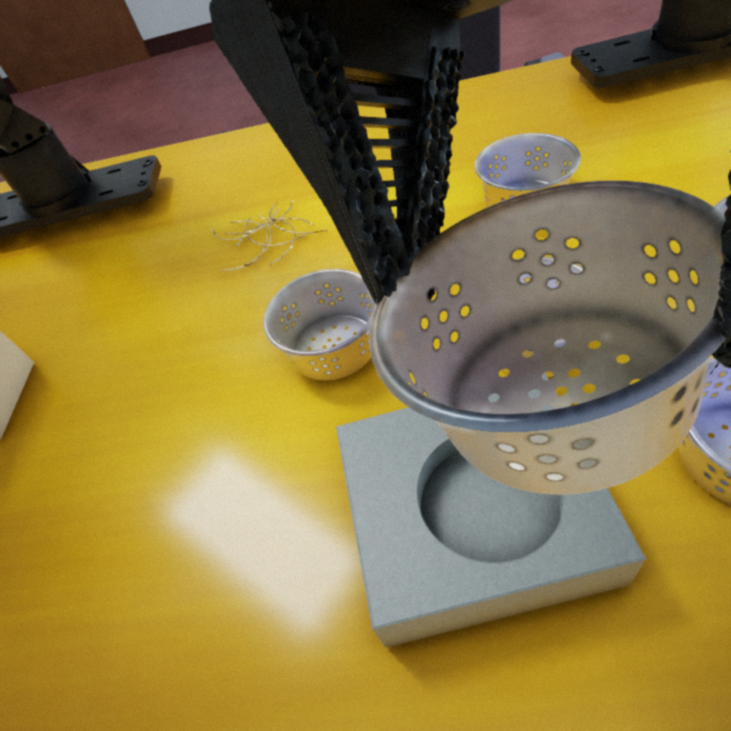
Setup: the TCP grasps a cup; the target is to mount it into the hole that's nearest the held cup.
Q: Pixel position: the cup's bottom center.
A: (561, 392)
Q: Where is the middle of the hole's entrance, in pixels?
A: (487, 490)
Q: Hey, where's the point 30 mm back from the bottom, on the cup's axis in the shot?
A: (536, 304)
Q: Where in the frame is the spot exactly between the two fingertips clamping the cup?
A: (537, 334)
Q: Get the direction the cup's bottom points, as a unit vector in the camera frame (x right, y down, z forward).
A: [0.41, 0.67, 0.62]
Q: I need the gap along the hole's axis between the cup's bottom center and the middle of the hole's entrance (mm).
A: 109 mm
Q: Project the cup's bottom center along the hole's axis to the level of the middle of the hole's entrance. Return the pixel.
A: (536, 546)
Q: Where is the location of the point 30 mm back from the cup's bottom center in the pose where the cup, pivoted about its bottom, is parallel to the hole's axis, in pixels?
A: (575, 308)
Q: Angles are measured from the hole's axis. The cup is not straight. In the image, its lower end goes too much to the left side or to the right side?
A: right
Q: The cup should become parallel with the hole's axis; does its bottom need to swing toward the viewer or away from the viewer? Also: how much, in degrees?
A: Away, 4°
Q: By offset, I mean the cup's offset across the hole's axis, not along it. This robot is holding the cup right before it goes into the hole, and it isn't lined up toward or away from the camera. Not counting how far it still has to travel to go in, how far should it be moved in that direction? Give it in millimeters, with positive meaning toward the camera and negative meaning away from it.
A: -22 mm
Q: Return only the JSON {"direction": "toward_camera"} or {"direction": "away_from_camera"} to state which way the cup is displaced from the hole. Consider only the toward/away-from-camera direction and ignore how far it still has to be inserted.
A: {"direction": "toward_camera"}
